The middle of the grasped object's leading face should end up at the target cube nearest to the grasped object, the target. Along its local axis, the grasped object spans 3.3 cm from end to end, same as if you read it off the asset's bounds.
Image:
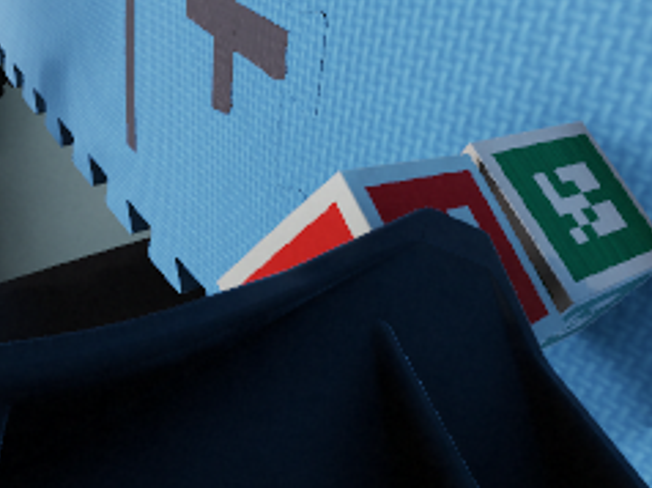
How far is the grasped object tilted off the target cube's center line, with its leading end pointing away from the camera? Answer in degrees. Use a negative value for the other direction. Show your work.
If it were straight, the grasped object would be seen about 51° from end-on
It's seen about 36° from end-on
Its back end leans 51 - 36 = 15° closer to the camera, so its leading end points farther from the camera
Answer: +15
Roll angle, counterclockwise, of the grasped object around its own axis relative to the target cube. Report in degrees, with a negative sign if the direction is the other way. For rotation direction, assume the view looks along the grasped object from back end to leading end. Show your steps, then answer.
Across its leading end, its midline runs from [404, 201] to [494, 365]
Matched to the target cube, that would run from [397, 208] to [502, 360]
So it's rolled about 7° clockwise
Answer: -7
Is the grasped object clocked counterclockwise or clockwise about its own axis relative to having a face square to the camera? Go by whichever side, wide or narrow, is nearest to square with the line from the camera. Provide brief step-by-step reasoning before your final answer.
Across its leading end, its midline runs from [404, 201] to [494, 365]
Square to the camera, that would run from [415, 194] to [481, 370]
So it's rolled about 10° counterclockwise
Answer: counterclockwise
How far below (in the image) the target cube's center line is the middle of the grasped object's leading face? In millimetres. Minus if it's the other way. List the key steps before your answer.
Leading end at [448, 282], target cube at [472, 270]
Gap along the axis ≈ 6.2 mm
Pushed straight on, it lands at [474, 273]
Its miss has a component of 3.6 px down in the image
Scale that way ≈ 5.6 px/mm
Offset = 3.6 / 5.6 = 0.6 mm
Answer: +0.6
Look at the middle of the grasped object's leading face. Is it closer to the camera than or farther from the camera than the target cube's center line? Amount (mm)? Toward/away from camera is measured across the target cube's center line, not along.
closer, 0.2 mm
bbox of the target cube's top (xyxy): [390, 141, 574, 385]
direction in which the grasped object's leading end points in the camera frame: [0.56, -0.26, 0.78]
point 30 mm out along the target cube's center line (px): [335, 320]
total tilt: 15°
